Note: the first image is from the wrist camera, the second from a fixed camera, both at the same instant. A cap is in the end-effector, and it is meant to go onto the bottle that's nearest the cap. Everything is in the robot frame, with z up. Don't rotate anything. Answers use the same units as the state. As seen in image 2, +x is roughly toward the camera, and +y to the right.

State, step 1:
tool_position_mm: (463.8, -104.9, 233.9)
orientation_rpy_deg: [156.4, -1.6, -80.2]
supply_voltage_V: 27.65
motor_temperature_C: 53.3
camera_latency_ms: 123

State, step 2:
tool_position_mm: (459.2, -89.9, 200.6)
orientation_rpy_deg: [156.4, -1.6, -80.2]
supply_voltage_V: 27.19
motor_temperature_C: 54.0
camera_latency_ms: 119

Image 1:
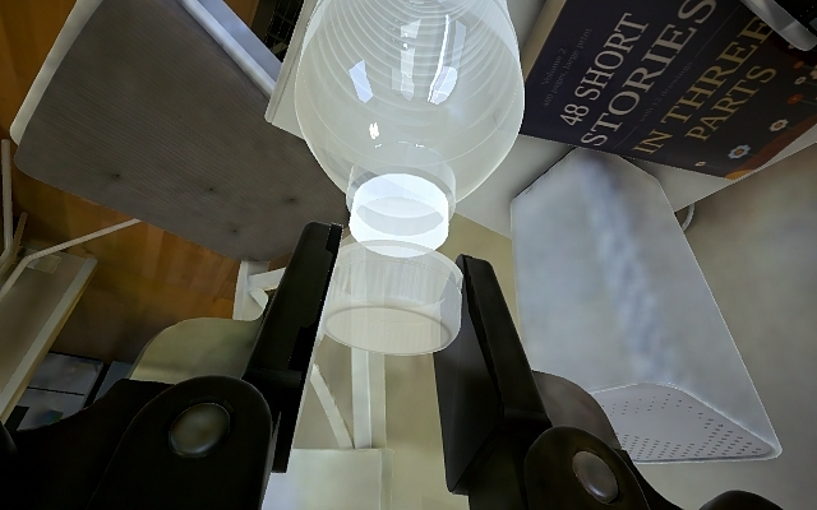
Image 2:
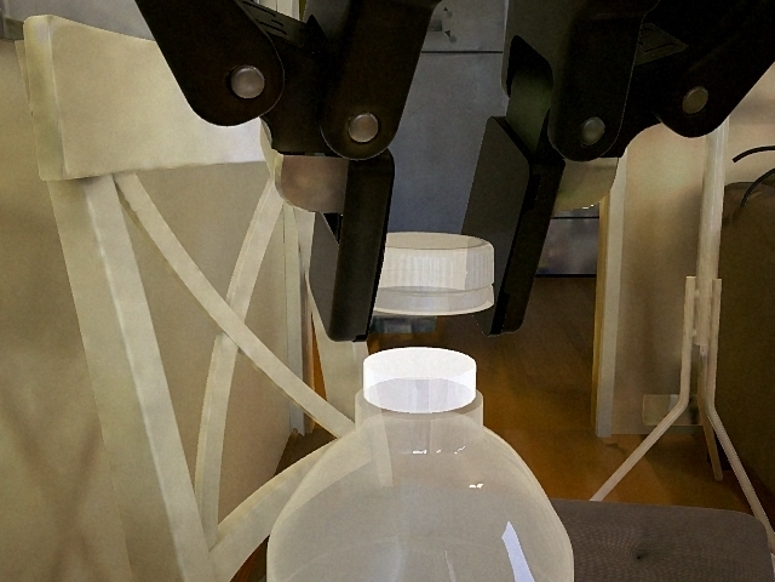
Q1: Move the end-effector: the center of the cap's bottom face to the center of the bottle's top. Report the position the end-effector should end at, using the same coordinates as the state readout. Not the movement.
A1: (459.0, -90.1, 188.2)
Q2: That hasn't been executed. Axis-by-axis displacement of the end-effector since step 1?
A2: (-4.6, 15.0, -33.3)
